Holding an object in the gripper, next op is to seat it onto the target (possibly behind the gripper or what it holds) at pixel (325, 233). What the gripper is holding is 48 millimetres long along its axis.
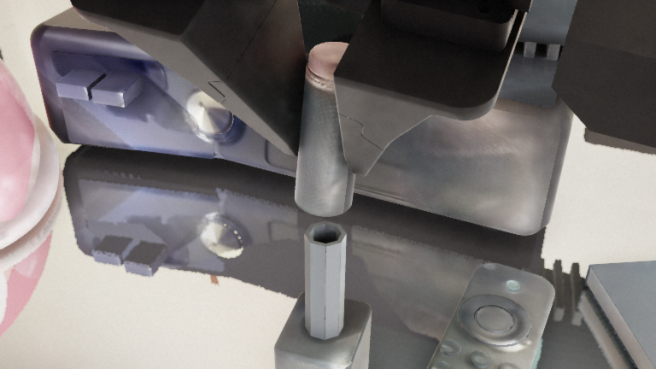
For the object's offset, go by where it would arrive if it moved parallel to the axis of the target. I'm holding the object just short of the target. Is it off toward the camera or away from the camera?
It's off toward the camera.
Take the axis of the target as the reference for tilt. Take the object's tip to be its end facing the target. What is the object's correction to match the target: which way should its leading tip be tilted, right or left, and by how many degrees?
Right, 4 degrees
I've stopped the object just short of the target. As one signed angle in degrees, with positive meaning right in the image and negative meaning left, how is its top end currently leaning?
4°
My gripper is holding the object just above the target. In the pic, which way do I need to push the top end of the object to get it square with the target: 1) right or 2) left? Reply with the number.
2
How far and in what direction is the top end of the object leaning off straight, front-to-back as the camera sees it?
2° toward the camera
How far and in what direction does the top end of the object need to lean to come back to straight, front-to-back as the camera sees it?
2° away from the camera
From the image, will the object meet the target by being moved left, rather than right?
No
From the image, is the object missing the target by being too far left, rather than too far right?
Yes
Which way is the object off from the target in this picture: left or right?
left
